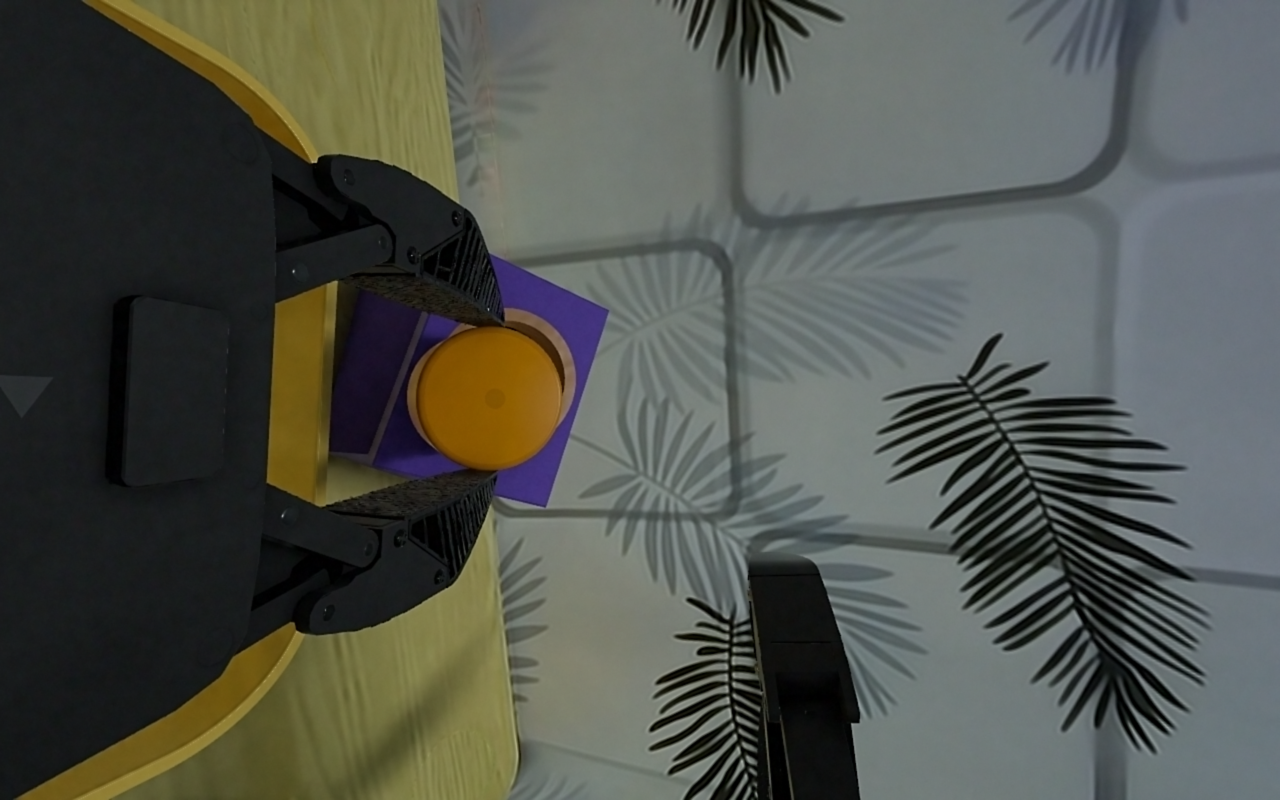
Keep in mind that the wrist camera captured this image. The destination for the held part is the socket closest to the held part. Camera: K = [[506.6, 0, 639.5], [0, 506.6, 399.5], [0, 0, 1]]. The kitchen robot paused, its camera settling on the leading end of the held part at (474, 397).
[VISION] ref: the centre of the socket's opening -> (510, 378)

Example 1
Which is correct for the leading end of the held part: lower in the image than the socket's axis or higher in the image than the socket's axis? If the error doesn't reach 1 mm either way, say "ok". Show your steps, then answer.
Leading end at (474, 397), socket at (510, 378)
Gap along the axis ≈ 19.5 mm
Pushed straight in, it lands at (465, 396)
Its miss has a component of 17.7 px down in the image
Scale that way ≈ 2.08 px/mm
Offset = 17.7 / 2.08 = 8.5 mm
Answer: lower

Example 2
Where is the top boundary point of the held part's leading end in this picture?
(473, 335)

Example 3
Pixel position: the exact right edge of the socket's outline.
(564, 378)

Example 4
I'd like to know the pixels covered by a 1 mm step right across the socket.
2.0

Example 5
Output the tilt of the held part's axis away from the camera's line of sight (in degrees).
12

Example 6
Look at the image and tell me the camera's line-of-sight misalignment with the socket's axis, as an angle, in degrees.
16

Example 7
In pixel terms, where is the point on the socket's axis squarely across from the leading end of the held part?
(522, 377)

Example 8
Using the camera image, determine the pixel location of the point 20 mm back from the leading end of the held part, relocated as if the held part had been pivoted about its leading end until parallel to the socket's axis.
(485, 397)

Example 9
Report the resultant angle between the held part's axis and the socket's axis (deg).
0
